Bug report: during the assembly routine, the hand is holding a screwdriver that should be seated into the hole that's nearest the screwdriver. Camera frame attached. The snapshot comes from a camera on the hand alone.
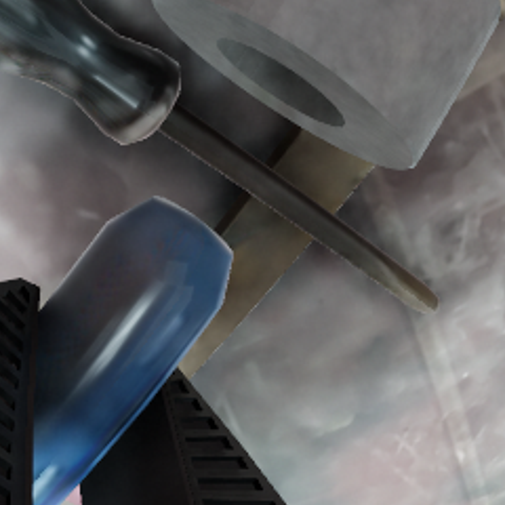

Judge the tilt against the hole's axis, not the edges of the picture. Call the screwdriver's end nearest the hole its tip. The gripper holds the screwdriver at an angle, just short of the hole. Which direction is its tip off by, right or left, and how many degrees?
Right, 3 degrees
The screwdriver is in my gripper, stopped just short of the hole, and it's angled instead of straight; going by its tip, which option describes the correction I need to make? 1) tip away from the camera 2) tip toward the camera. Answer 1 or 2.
1
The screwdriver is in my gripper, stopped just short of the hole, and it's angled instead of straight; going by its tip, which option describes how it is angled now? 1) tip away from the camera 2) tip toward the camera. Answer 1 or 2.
2
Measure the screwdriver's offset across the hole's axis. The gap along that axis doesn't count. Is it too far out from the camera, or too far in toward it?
Too far in toward the camera, 3 mm.
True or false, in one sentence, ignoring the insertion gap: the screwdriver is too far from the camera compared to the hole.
False, it is not too far from the camera.
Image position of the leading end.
[198, 218]
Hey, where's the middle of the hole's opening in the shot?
[280, 83]
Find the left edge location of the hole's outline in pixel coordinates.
[215, 41]
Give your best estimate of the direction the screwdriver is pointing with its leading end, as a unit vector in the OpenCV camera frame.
[0.58, -0.79, -0.20]
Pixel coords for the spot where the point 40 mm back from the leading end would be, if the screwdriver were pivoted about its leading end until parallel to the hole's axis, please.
[63, 415]
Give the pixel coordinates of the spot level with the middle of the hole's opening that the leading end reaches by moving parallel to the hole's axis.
[287, 84]
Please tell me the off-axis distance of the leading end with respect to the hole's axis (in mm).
3 mm
